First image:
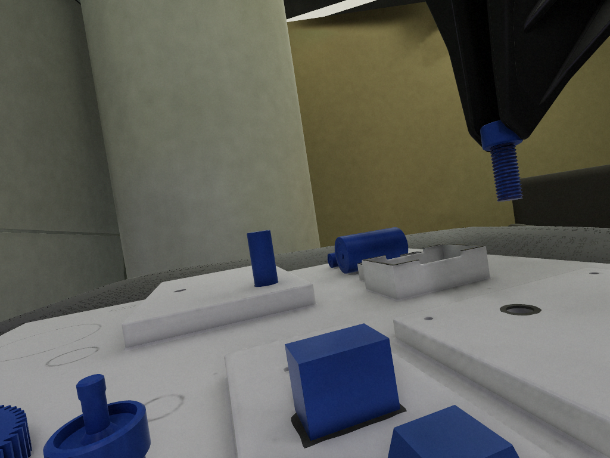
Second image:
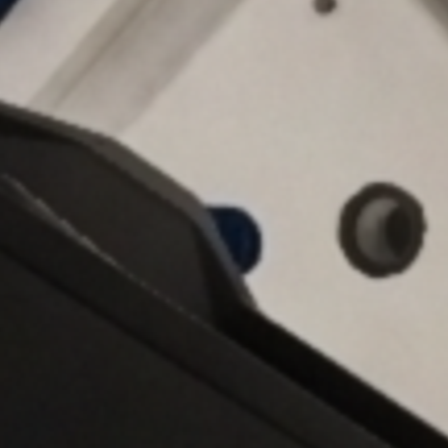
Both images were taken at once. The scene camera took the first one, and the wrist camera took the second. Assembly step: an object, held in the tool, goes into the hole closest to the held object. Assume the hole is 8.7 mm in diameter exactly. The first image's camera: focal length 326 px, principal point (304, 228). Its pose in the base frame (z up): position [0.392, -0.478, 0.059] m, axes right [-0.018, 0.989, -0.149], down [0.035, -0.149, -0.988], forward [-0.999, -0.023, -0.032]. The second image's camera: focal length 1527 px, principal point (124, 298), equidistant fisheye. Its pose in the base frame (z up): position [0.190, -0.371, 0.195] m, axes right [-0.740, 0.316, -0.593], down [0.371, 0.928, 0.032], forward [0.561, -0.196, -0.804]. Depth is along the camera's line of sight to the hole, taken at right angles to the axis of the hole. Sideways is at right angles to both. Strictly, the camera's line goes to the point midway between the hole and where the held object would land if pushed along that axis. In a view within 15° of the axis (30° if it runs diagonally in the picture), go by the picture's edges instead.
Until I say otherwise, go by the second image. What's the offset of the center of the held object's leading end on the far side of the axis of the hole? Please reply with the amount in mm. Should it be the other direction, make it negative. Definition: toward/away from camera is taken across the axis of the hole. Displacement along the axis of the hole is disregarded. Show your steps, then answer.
The second image: leading end at (228, 243), hole at (381, 230)
The first image: leading end at (510, 199), hole at (519, 309)
Let g be the gap along the axis, d the offset away from the second image's camera, and s the offset downward in the second image
s ≈ 1.6 mm
In the second image it looks 16.6 mm out along the axis: 0.45 g + 0.89 d - 0.01 s = 16.6
In the first image it looks 38.6 mm out along the axis: 0.95 g - 0.3 d + 0.04 s = 38.6
Solving: g = 40.1 mm, d = -1.6 mm
So: -1.6
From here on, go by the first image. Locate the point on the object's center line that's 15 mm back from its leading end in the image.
(504, 159)
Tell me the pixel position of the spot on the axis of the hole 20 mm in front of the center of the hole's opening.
(512, 255)
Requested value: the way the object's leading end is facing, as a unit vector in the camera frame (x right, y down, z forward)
[0.10, 0.99, -0.06]
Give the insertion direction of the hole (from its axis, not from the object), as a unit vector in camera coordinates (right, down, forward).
[0.15, 0.99, 0.03]
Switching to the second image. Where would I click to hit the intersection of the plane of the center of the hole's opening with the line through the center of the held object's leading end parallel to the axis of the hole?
(391, 242)
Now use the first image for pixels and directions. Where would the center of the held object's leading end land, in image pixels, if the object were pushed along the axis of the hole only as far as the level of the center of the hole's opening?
(524, 307)
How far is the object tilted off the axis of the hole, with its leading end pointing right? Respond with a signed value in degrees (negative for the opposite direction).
0
